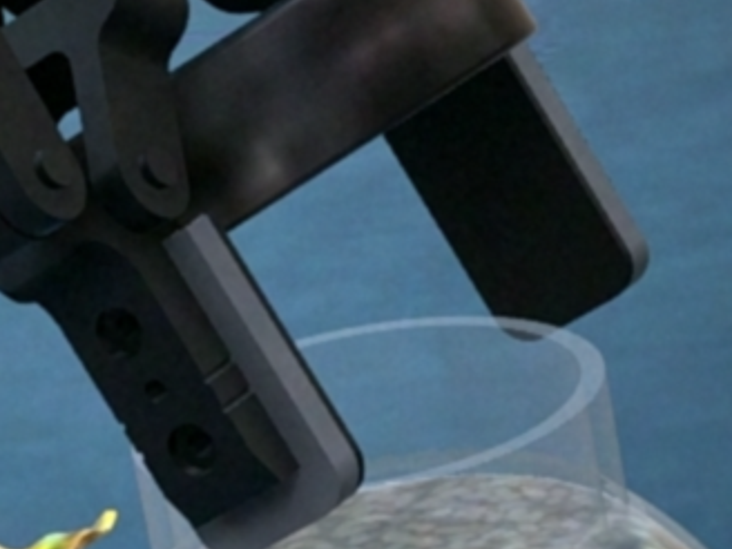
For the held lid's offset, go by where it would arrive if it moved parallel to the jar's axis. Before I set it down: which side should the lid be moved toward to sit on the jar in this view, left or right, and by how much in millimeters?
Right, 1 millimeter
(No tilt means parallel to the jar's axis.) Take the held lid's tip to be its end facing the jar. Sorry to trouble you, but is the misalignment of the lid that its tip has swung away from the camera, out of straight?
No
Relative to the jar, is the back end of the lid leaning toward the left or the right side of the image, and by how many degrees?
Toward the left side, 22 degrees
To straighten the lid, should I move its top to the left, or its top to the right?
Top to the right
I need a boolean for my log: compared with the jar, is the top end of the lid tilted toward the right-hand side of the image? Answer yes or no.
no
